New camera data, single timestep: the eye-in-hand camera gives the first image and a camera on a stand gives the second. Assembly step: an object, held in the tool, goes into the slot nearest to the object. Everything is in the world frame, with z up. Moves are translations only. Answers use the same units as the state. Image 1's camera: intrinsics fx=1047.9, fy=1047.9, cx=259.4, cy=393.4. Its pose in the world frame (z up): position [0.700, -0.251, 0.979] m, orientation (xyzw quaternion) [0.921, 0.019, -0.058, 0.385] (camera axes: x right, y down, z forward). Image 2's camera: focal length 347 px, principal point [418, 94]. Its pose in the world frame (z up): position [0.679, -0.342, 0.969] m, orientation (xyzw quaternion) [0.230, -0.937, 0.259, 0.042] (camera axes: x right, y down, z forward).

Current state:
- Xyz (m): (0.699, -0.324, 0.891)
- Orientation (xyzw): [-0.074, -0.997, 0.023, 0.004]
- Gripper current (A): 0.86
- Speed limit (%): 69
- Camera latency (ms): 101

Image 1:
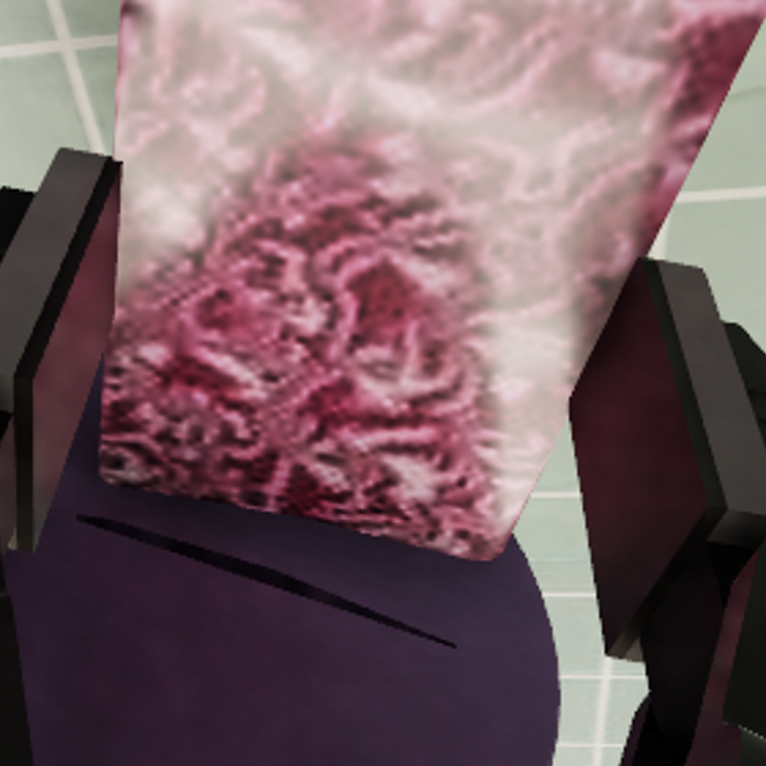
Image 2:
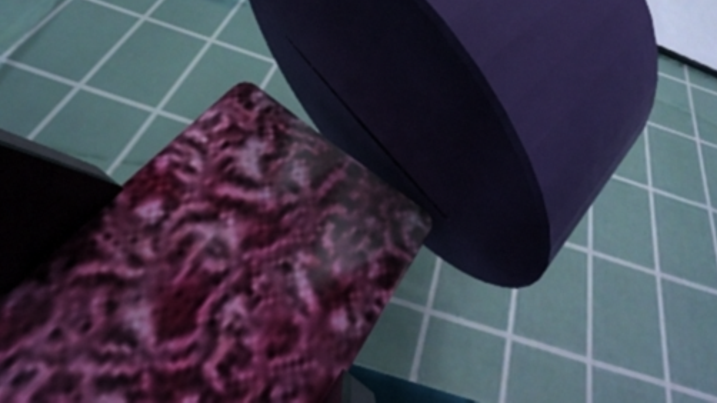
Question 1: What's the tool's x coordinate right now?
0.699

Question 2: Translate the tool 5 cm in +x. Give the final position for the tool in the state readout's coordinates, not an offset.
(0.749, -0.324, 0.891)

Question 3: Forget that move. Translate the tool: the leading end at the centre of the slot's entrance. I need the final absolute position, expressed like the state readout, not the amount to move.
(0.696, -0.329, 0.897)
